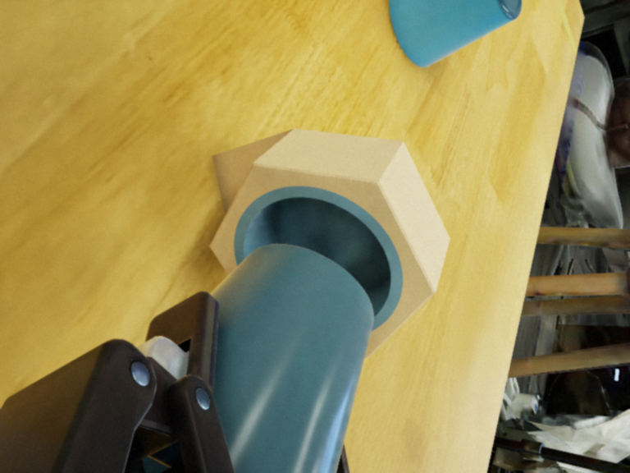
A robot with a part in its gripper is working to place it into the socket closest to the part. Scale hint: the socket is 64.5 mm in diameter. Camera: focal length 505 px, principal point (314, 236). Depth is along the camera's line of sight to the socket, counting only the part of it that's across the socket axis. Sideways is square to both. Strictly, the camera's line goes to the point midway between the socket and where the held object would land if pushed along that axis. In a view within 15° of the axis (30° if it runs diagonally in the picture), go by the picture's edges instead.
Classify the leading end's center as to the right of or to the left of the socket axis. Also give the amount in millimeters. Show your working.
Leading end at (308, 293), socket at (313, 268)
Gap along the axis ≈ 14.5 mm
Pushed straight in, it lands at (321, 273)
Its miss has a component of 8.7 px right
Scale that way ≈ 2.42 px/mm
Offset = 8.7 / 2.42 = 3.6 mm
=> right, 3.6 mm
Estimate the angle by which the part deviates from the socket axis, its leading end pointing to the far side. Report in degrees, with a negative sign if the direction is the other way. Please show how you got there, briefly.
If it were straight, the part would be seen about 42° from end-on
It's seen about 57° from end-on
Its rear end leans 57 - 42 = 15° to the far side, so its leading end points to the near side
=> -15
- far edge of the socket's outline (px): (284, 315)
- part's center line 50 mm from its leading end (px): (245, 405)
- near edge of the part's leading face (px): (332, 257)
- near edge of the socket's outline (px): (349, 212)
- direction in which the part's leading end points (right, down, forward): [0.41, -0.67, 0.62]
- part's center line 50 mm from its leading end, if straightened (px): (251, 386)
